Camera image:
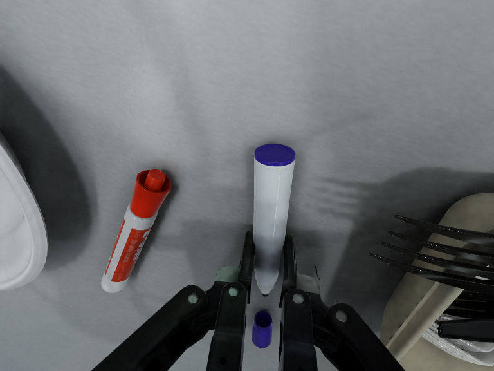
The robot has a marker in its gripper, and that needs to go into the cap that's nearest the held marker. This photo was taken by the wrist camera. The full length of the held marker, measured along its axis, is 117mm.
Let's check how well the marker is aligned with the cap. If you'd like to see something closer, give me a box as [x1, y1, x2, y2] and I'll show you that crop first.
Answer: [210, 260, 310, 360]
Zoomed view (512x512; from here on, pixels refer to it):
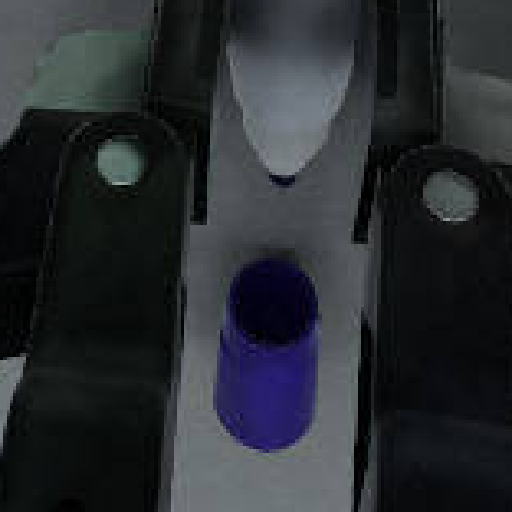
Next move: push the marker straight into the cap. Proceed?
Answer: Yes. It's lined up and straight, so push it straight in.
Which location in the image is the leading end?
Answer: [285, 179]
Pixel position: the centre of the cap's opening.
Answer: [272, 302]
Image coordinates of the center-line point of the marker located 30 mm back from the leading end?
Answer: [294, 50]
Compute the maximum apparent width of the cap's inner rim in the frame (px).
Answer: 82 px
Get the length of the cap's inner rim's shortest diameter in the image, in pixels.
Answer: 76 px
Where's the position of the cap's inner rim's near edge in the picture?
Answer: [269, 343]
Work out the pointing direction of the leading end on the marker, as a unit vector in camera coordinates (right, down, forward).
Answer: [0.00, 0.82, 0.58]
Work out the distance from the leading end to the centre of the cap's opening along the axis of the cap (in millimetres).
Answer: 33.3 mm
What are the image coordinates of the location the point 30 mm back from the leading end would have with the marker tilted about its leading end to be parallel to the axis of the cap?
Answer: [296, 44]
